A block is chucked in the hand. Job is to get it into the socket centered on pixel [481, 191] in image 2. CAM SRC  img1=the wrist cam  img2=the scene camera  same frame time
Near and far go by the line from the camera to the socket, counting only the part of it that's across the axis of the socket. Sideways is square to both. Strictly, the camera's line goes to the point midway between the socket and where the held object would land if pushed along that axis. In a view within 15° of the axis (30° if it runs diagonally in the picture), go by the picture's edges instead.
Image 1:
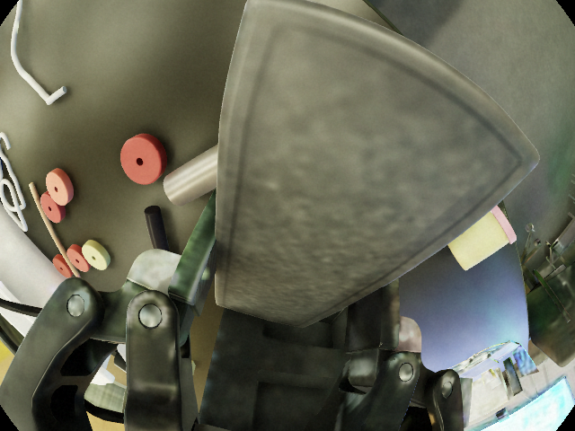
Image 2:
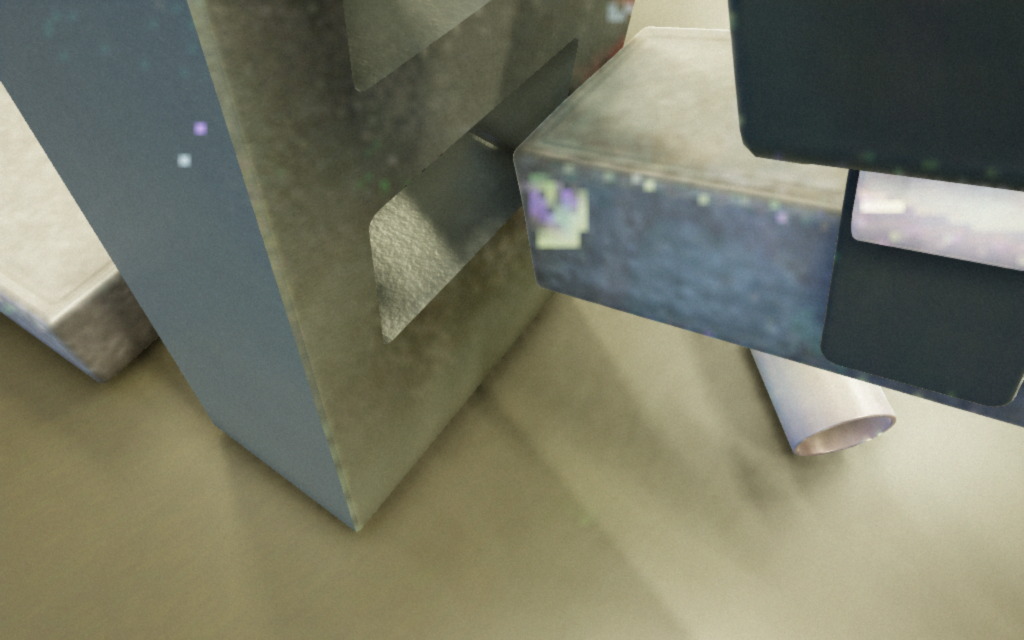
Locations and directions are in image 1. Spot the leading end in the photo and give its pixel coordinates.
(265, 294)
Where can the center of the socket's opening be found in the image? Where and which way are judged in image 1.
(309, 321)
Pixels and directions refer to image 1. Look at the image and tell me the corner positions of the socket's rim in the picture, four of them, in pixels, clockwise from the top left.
(267, 290), (345, 307), (351, 350), (262, 336)
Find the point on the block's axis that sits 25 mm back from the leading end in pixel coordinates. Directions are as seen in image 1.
(275, 279)
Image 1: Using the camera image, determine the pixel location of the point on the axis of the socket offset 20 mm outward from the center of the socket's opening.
(324, 302)
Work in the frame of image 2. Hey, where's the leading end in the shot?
(588, 152)
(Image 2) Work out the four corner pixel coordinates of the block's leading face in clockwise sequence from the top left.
(502, 151), (640, 22), (647, 153), (532, 289)
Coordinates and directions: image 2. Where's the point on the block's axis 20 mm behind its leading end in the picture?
(687, 168)
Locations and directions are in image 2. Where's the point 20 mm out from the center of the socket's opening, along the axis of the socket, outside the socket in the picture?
(586, 250)
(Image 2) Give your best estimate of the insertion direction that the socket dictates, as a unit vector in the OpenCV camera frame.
[-0.83, -0.51, 0.25]
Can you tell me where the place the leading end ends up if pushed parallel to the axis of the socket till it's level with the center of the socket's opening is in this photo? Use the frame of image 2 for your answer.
(564, 139)
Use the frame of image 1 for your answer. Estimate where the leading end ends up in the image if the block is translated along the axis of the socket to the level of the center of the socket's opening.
(262, 299)
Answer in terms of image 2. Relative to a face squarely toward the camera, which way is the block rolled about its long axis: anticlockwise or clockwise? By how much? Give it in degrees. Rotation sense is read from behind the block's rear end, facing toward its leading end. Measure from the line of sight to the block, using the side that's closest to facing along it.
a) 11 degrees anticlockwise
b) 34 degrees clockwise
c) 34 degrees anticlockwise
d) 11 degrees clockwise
c
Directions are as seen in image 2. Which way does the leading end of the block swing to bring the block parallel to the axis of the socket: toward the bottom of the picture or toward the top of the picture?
Up
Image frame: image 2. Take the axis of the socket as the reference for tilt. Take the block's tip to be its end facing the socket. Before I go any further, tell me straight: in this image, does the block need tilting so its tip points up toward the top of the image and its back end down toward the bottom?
Yes
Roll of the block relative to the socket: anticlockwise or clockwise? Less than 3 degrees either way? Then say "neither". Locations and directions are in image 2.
neither
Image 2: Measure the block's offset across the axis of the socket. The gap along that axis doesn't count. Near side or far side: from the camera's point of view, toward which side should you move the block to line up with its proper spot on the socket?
Near side
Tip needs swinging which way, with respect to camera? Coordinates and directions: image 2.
Toward the camera.
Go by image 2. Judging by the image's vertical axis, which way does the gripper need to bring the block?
Down
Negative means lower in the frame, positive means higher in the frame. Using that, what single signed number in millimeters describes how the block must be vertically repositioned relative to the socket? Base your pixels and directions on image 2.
-15 mm
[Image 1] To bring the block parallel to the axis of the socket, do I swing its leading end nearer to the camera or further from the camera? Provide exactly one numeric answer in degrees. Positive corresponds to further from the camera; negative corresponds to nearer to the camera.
-19
